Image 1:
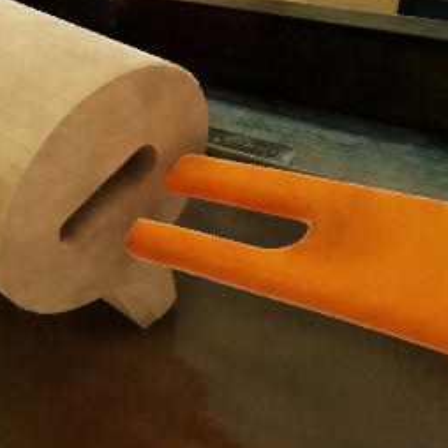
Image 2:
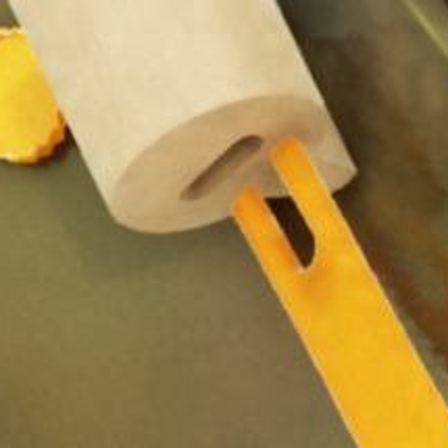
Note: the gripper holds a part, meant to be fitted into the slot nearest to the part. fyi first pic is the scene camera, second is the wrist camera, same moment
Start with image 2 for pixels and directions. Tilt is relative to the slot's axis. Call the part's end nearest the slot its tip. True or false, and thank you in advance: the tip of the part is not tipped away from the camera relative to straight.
False
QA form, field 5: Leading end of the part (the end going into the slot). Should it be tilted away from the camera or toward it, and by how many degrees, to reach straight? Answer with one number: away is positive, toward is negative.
-15°
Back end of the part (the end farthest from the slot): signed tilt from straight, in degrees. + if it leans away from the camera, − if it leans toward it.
-15°
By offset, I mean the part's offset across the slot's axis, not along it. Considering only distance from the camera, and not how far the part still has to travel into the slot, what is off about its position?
It is too far from the camera
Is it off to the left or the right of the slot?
right
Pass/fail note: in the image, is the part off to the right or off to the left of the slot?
Off to the right
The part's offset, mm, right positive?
7.3 mm
